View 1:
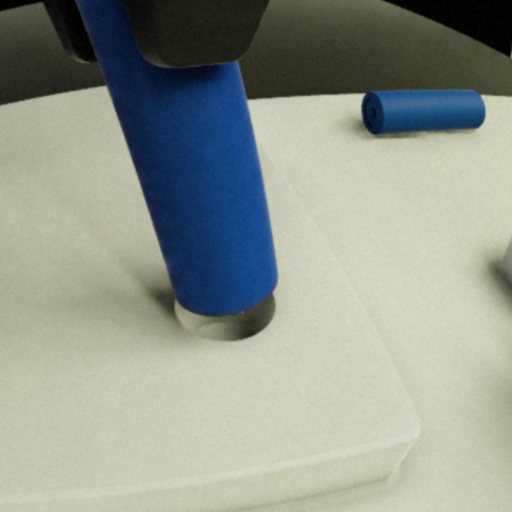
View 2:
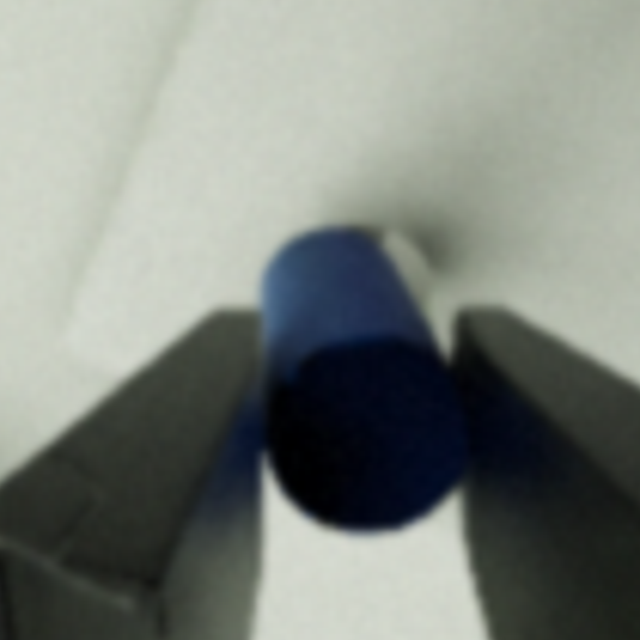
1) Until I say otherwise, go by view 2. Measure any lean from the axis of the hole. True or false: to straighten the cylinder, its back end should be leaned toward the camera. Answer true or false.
false

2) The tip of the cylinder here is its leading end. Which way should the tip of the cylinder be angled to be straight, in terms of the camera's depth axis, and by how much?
Toward the camera, 8°

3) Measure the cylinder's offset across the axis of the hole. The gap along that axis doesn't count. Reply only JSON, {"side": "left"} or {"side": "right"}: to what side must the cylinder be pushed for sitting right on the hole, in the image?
{"side": "right"}

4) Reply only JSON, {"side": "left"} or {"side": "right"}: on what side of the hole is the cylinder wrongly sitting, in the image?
{"side": "left"}

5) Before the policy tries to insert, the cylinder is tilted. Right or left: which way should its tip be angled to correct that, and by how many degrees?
Right, 8 degrees

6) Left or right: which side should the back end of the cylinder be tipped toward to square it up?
Left

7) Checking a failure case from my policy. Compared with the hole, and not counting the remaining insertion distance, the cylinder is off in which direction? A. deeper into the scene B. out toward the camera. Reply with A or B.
B

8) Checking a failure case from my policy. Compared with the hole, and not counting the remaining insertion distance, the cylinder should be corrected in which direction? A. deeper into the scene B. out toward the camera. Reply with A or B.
A
